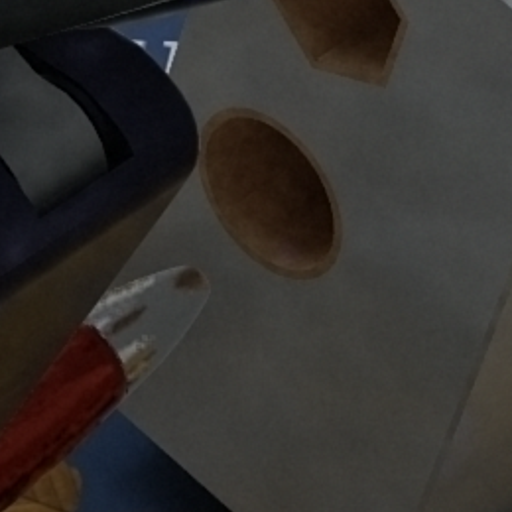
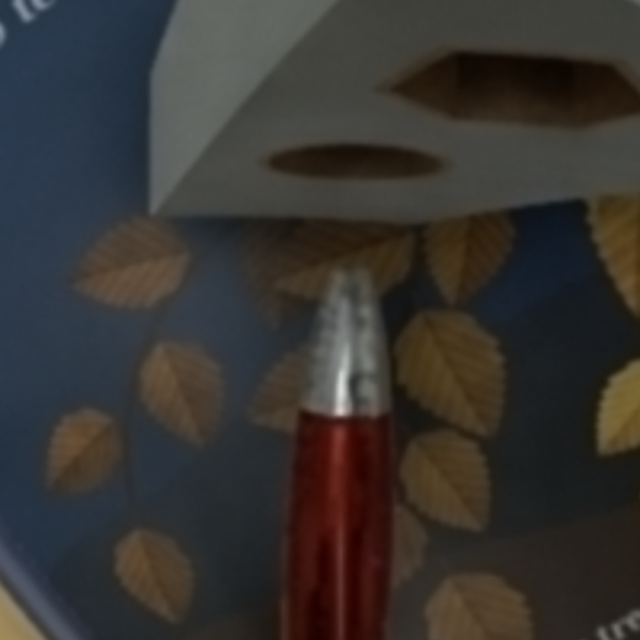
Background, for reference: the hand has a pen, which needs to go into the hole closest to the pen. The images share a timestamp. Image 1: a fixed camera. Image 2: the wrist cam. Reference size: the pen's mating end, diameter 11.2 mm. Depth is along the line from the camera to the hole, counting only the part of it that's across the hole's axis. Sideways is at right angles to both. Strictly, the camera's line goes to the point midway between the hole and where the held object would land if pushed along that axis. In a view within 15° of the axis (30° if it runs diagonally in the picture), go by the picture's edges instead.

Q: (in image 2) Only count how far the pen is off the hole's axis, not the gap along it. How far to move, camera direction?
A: 5 mm toward the camera.
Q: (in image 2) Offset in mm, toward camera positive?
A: -5 mm
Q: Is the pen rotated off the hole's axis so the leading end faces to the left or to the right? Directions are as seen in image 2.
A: right
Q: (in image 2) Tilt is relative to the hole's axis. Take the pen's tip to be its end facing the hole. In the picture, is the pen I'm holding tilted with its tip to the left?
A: No
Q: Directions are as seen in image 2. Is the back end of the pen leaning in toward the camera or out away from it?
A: away
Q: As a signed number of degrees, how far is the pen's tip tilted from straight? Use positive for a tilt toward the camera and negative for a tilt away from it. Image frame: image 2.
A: +4.7°
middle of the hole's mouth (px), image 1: (269, 194)
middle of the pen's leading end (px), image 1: (197, 280)
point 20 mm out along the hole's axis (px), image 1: (130, 288)
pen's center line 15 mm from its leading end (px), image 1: (91, 360)
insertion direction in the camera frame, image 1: [0.68, -0.47, 0.57]
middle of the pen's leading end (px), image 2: (351, 268)
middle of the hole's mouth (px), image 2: (355, 163)
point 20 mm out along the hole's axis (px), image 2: (353, 361)
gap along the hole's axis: 10 mm
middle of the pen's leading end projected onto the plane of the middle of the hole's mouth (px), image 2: (351, 172)
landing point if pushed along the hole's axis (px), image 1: (269, 231)
